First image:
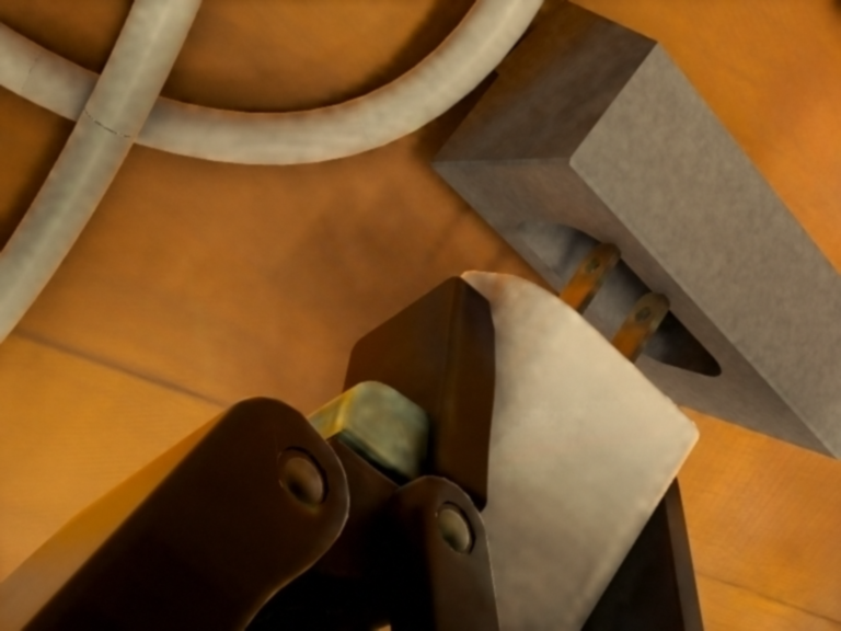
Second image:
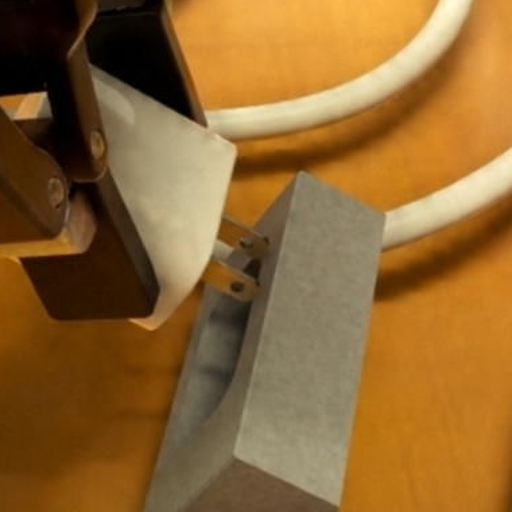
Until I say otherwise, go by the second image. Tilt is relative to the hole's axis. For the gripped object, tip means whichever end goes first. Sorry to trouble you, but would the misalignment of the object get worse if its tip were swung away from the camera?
Yes

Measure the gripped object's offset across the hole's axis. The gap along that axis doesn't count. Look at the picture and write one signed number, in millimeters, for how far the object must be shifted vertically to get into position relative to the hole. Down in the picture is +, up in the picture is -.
+18.3 mm

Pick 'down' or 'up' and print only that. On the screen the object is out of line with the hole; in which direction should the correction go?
down

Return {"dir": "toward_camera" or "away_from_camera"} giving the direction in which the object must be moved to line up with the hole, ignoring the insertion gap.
{"dir": "away_from_camera"}

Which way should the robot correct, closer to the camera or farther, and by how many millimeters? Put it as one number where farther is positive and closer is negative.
+3.6 mm
